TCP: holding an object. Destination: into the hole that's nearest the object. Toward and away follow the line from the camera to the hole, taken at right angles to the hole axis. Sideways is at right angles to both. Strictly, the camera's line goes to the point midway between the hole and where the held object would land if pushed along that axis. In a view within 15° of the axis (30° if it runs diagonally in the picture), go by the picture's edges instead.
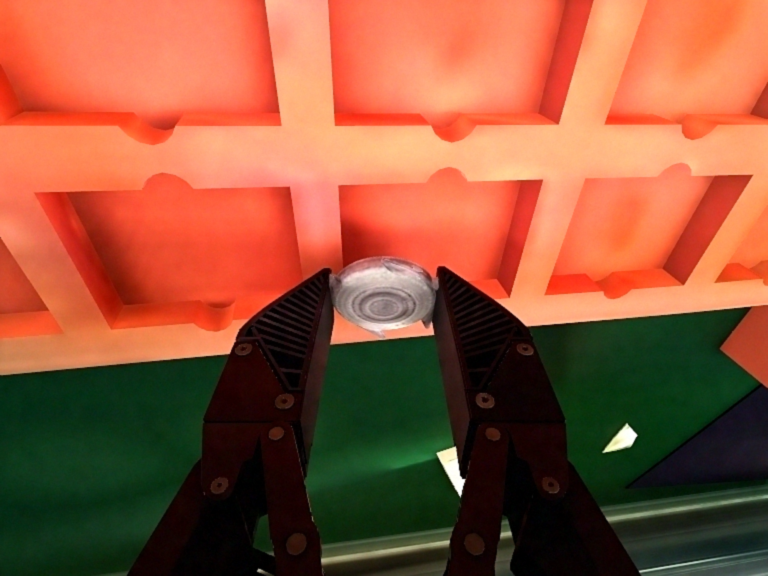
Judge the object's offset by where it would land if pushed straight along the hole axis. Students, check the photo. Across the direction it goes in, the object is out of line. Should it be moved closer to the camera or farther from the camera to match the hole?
Closer
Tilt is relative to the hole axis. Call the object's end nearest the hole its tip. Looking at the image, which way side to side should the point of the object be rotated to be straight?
Left
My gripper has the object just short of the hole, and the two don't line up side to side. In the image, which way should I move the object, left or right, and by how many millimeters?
Right, 26 mm
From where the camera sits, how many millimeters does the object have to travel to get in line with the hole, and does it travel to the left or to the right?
26 mm, to the right
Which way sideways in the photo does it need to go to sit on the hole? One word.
right
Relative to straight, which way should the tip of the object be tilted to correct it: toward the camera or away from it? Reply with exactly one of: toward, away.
away
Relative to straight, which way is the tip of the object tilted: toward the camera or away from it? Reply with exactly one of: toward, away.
toward
